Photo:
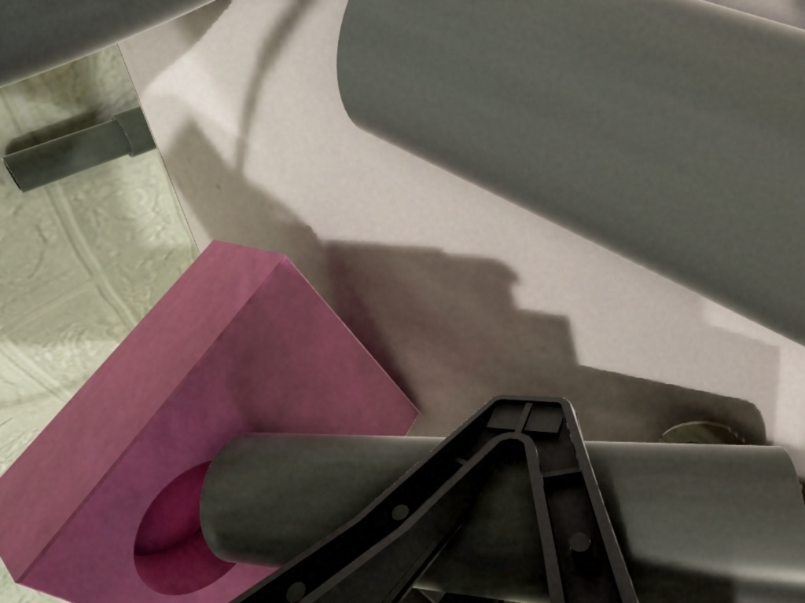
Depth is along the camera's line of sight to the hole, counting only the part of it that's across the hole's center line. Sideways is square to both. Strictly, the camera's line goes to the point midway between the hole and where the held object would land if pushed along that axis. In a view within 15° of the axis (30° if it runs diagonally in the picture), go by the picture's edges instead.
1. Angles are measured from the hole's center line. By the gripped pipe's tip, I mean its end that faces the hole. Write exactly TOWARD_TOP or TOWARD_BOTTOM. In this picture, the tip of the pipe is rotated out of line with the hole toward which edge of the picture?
TOWARD_BOTTOM
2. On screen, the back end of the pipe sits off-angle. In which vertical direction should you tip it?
Down
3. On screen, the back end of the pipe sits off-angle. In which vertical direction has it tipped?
Up
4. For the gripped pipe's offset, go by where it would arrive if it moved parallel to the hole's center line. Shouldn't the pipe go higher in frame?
No
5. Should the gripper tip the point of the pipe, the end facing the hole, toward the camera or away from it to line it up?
Away from it
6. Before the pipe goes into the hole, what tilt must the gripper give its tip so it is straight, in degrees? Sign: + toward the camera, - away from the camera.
-4.1°
